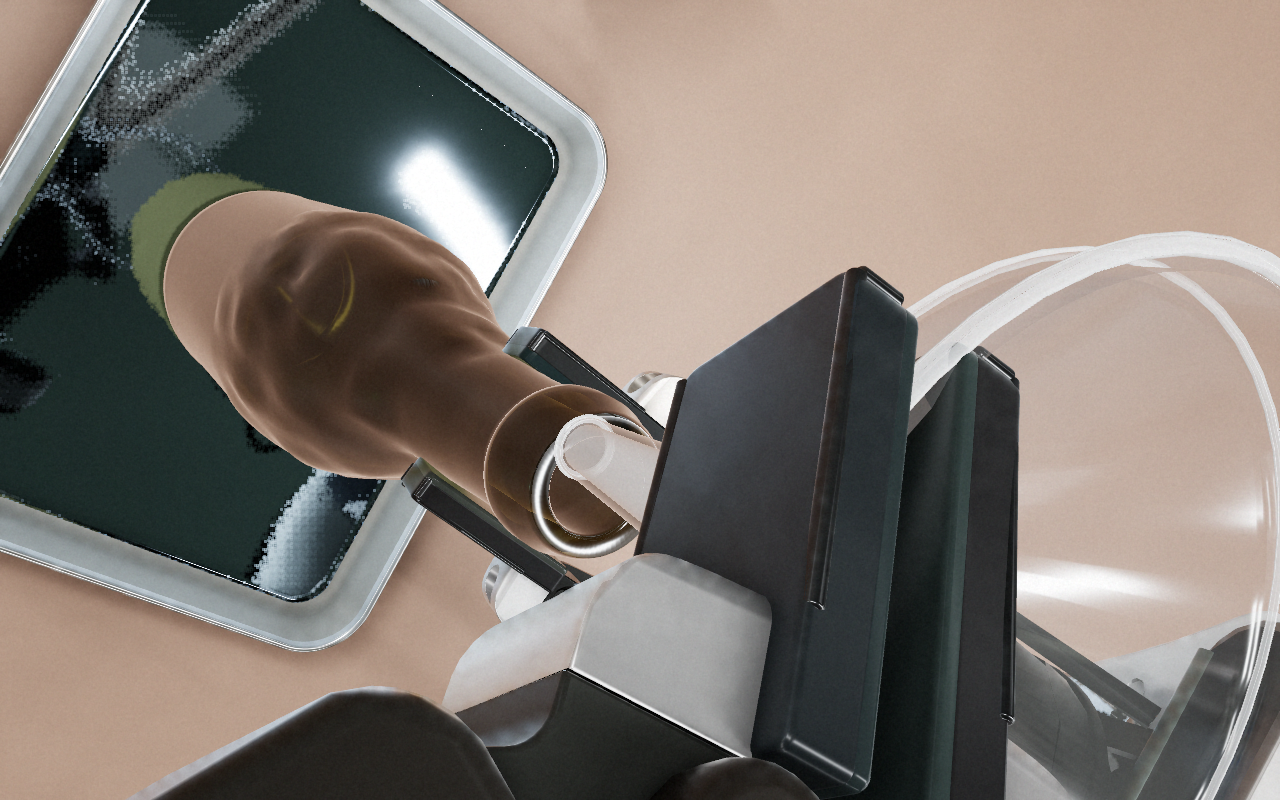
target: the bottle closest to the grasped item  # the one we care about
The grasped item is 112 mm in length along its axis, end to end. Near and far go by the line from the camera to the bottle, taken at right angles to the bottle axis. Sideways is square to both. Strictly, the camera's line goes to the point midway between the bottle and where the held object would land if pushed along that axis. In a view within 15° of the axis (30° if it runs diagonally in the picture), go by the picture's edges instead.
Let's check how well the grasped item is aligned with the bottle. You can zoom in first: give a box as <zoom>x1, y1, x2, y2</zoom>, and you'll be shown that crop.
<zoom>330, 250, 710, 630</zoom>
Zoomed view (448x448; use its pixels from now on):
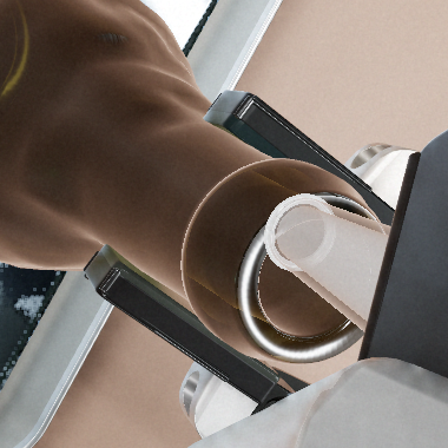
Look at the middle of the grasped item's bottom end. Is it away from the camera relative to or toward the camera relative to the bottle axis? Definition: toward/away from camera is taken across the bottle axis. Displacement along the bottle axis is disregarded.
toward
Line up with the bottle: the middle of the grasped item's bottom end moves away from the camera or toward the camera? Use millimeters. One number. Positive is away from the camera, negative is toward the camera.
8.8
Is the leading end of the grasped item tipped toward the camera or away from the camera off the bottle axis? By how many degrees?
toward, 1 degree
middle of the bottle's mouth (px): (316,280)
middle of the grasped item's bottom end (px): (298,231)
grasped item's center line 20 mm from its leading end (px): (363,268)
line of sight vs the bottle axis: 33 degrees
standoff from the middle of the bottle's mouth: 2.1 mm
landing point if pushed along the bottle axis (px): (292,228)
